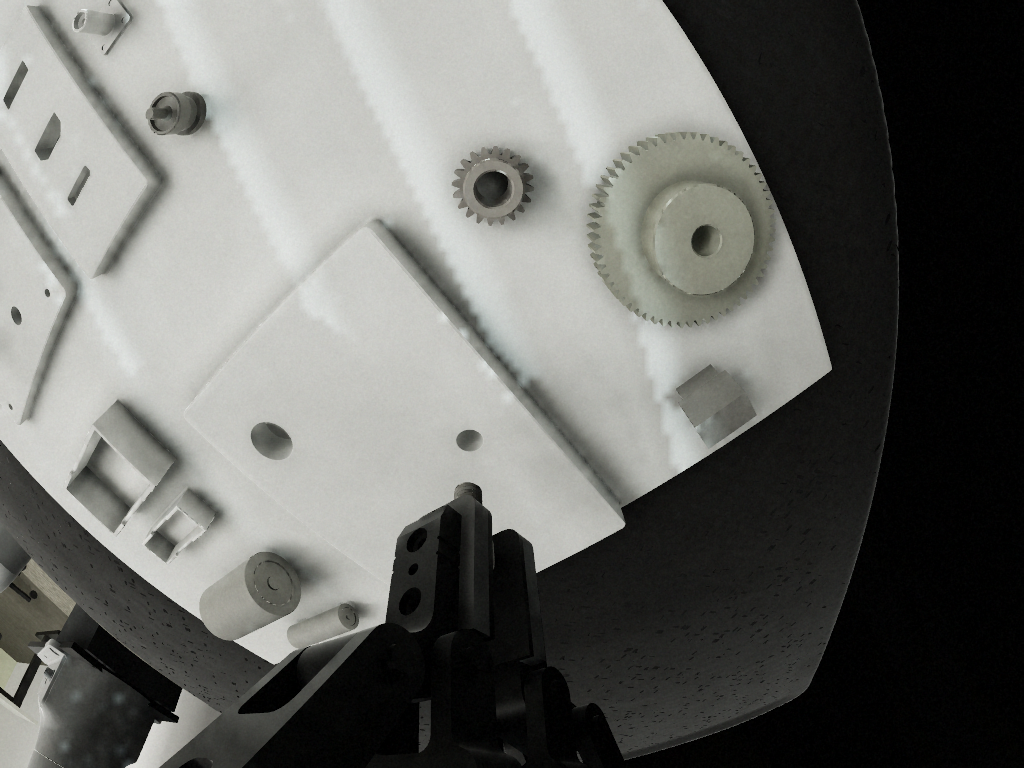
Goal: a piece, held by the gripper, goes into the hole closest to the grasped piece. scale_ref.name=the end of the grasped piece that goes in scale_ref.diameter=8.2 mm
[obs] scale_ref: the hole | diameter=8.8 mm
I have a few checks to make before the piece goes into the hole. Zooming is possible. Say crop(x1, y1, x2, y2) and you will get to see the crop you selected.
crop(410, 410, 520, 520)
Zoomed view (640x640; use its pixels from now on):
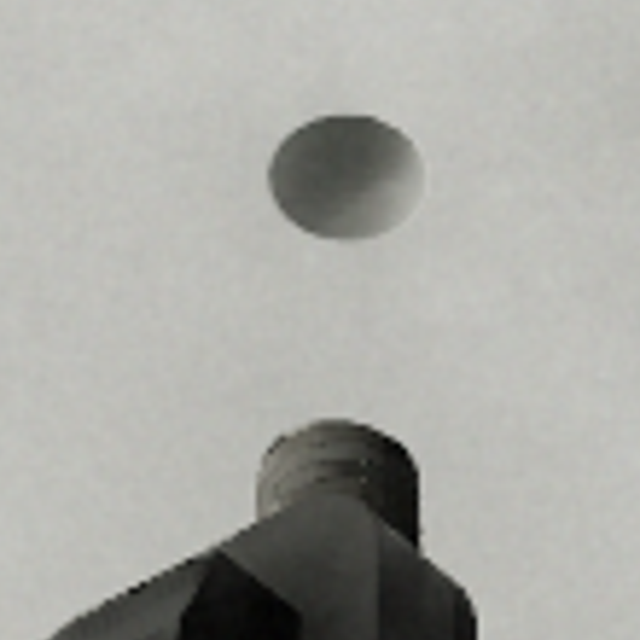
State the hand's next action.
It's lined up and straight, so guide it straight in.
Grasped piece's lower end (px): [337, 472]
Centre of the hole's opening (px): [348, 180]
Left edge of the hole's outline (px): [270, 178]
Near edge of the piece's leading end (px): [338, 413]
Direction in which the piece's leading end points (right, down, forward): [-0.08, -0.51, 0.86]
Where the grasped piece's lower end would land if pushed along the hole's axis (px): [344, 180]
